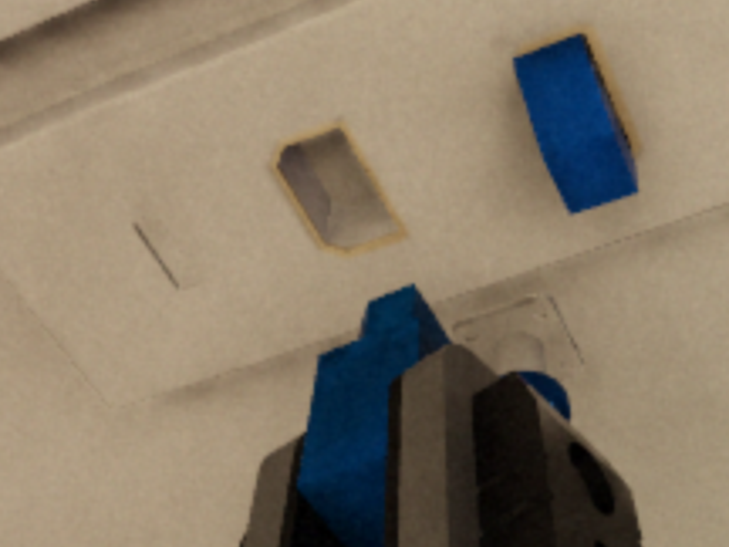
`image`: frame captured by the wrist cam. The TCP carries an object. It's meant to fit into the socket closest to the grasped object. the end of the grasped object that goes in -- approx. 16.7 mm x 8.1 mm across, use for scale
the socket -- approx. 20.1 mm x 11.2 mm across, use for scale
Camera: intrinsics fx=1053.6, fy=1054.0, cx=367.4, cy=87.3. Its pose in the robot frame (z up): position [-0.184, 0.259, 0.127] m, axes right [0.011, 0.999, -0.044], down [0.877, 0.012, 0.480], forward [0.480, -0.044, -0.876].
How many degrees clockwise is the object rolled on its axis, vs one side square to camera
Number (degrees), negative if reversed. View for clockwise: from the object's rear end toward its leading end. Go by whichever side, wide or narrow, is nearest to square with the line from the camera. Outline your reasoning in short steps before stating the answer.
Across its leading end, its midline runs from (387, 358) to (448, 335)
Square to the camera, that would run from (382, 345) to (452, 349)
So it's rolled about 30° counterclockwise
Answer: -30

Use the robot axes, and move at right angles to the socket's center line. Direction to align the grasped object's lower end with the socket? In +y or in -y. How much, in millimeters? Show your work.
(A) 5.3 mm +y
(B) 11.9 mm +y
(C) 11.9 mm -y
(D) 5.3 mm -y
Move right ≈ -11.7 mm, along [0.06, 1.00, 0.00]
Move away from the camera ≈ 3.3 mm, along [1.00, -0.06, 0.00]
y: -11.7 × 1.0 + 3.3 × -0.06 = -11.9 mm
Answer: C

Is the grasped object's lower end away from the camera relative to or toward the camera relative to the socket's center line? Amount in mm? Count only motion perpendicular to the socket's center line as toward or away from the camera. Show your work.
Leading end at (417, 347), socket at (335, 195)
Gap along the axis ≈ 34.0 mm
Pushed straight in, it lands at (418, 181)
Its miss has a component of 19.2 px toward the camera
Scale that way ≈ 5.79 px/mm
Offset = 19.2 / 5.79 = 3.3 mm
Answer: Toward, 3.3 mm

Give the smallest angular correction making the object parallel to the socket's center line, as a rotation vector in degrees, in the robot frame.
[-1, 1, 0]
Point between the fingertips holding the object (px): (420, 504)
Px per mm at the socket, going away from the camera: 5.7
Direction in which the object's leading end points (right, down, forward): [0.07, -0.47, 0.88]
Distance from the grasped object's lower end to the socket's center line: 12.1 mm
